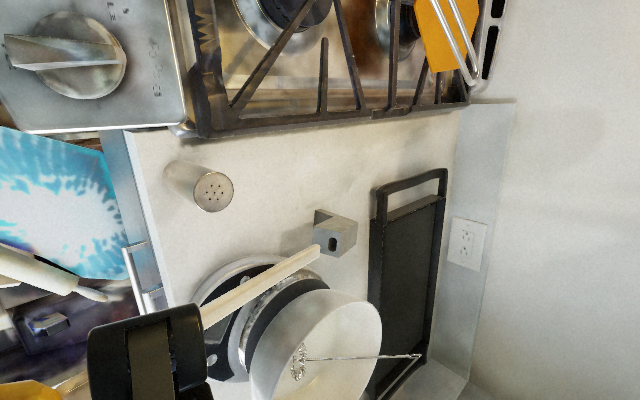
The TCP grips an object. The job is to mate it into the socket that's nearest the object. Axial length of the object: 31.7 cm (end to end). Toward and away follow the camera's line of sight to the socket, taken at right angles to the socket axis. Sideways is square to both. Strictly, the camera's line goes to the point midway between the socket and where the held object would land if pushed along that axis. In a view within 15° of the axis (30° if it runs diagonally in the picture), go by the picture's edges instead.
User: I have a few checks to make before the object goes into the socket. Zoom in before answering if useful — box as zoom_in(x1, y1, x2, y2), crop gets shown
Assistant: zoom_in(260, 220, 360, 320)
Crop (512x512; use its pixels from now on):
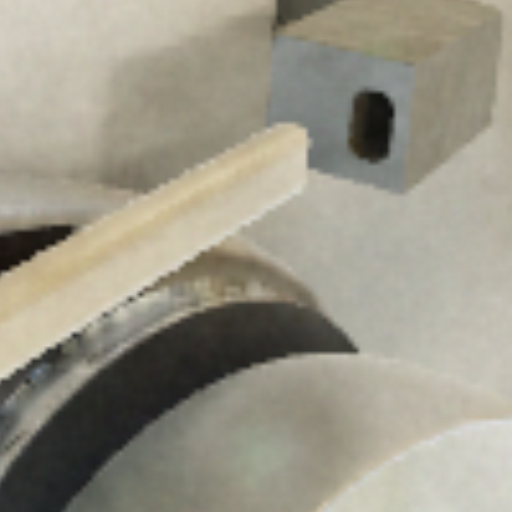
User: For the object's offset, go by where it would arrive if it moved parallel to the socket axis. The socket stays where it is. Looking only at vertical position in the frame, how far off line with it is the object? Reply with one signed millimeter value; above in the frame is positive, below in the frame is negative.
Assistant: +3.7 mm
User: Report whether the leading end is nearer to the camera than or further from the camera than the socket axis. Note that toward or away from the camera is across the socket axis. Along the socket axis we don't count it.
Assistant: Further
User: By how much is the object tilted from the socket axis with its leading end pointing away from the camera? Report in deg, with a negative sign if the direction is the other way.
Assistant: -7.4
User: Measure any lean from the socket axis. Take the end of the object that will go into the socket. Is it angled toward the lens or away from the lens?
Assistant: Toward the lens
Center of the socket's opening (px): [371, 125]
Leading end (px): [297, 152]
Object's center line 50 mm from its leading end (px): [139, 241]
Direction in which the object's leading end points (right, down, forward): [0.56, -0.18, 0.81]
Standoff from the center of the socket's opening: 20.9 mm
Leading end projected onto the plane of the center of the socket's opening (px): [341, 124]
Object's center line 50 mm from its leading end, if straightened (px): [167, 235]
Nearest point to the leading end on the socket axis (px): [328, 154]
